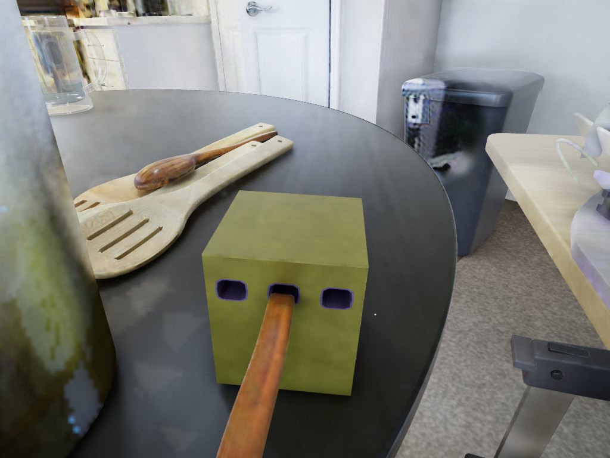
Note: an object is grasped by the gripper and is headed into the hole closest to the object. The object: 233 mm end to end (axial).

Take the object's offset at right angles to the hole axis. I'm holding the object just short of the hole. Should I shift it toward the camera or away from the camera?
I should shift it toward the camera.
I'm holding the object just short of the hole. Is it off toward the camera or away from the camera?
It's off away from the camera.
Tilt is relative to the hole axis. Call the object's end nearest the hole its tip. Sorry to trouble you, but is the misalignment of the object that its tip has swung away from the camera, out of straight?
Yes
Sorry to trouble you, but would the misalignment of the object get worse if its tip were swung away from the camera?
Yes
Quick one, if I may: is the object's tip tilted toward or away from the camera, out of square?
Away
